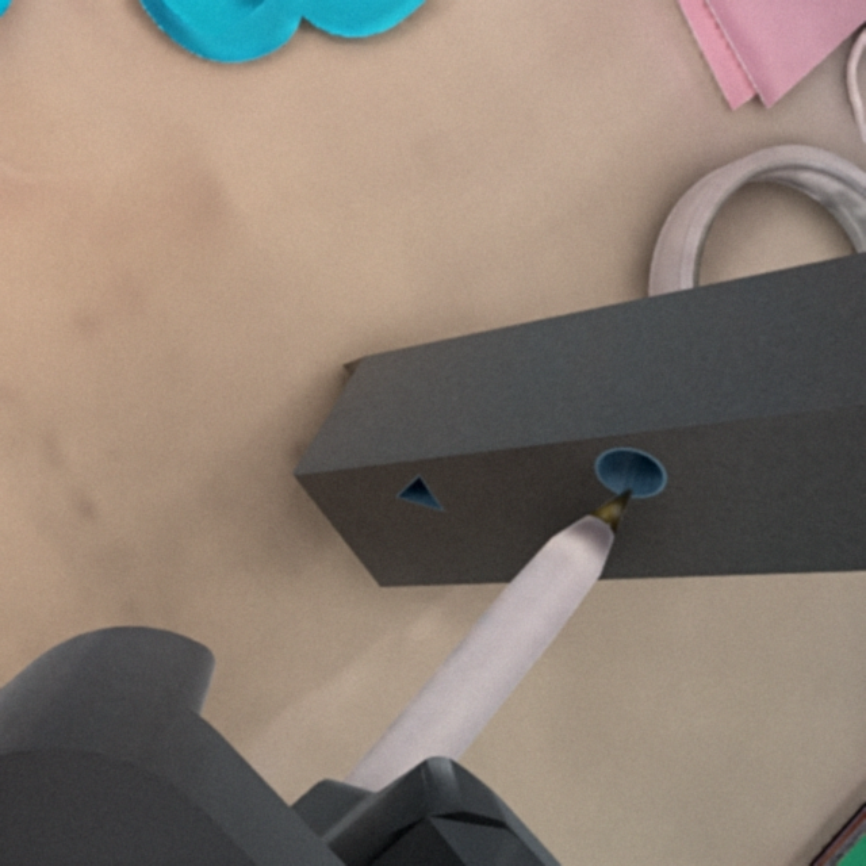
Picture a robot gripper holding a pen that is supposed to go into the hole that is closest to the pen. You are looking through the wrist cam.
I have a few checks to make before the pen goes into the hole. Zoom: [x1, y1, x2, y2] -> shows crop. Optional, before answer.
[400, 280, 780, 660]
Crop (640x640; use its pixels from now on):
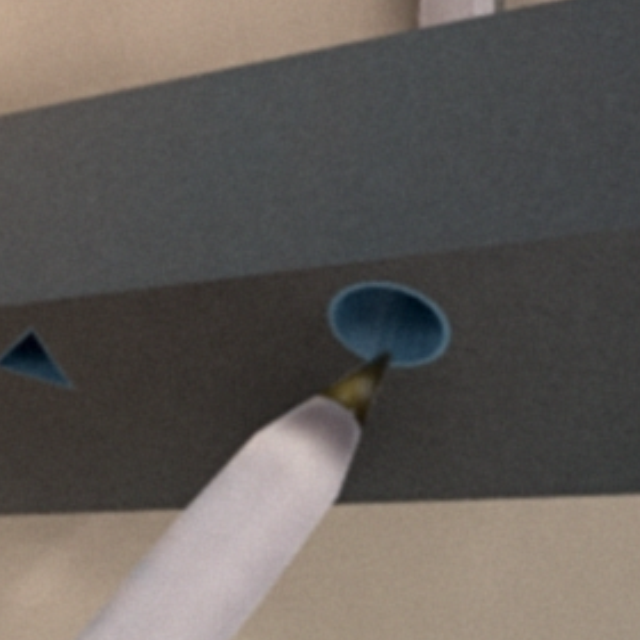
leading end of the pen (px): [387, 353]
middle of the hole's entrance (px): [388, 325]
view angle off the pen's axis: 57°
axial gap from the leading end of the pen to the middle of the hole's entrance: 7.5 mm
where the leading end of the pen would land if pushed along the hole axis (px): [403, 301]
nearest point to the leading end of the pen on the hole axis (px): [371, 377]

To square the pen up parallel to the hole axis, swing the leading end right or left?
left

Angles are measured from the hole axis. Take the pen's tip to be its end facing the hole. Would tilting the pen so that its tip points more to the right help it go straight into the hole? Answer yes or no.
no

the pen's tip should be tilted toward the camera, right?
no

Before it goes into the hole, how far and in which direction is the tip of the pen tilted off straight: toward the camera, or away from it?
6° toward the camera

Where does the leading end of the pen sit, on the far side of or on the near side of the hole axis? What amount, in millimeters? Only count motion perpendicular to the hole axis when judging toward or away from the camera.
4.3 mm to the near side
